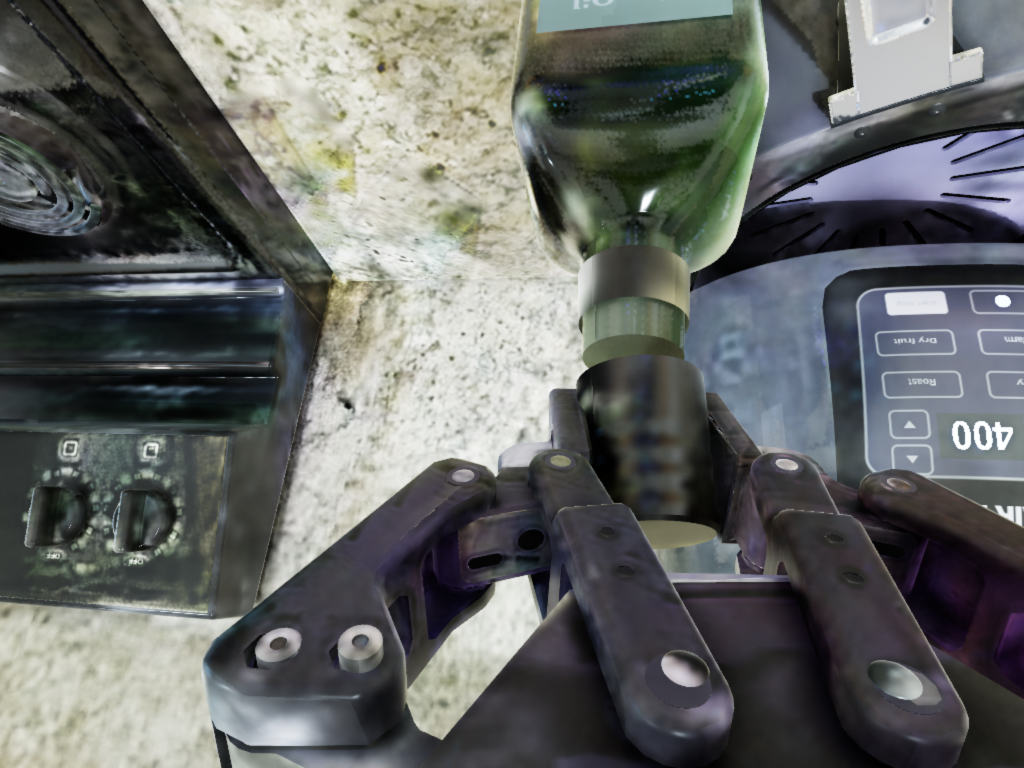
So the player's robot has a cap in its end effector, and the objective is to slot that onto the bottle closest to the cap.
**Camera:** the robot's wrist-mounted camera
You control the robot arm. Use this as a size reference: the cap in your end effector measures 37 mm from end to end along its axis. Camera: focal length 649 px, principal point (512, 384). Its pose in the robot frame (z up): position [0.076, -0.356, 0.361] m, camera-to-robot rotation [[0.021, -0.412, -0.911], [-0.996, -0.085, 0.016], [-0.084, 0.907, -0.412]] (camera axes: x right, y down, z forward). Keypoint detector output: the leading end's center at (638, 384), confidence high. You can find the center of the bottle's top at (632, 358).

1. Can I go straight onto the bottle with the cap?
No. Tilt the cap's rear end 3.7 degrees left, pivoting on its leading end. Move the cap 1.6 mm left and 13.0 mm farther from the camera. Then push it straight on.
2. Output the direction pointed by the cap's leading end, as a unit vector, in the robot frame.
[-0.02, 0.06, -1.00]
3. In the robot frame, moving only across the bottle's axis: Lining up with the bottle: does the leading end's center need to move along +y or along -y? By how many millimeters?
0.9 mm -y
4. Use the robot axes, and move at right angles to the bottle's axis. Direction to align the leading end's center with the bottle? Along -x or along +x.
-x
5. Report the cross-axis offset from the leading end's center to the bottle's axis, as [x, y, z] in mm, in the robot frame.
[-13.1, -0.9, 0.0]
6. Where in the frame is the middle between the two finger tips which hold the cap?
(630, 423)
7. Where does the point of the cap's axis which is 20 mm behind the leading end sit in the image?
(644, 461)
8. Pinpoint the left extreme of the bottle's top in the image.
(581, 358)
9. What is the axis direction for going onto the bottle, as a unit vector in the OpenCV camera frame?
[0.08, -0.91, 0.41]
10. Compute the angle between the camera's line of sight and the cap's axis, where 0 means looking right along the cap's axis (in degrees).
64.6
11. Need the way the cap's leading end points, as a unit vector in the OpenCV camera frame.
[0.02, -0.90, 0.43]
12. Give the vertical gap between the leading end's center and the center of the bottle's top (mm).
13.7
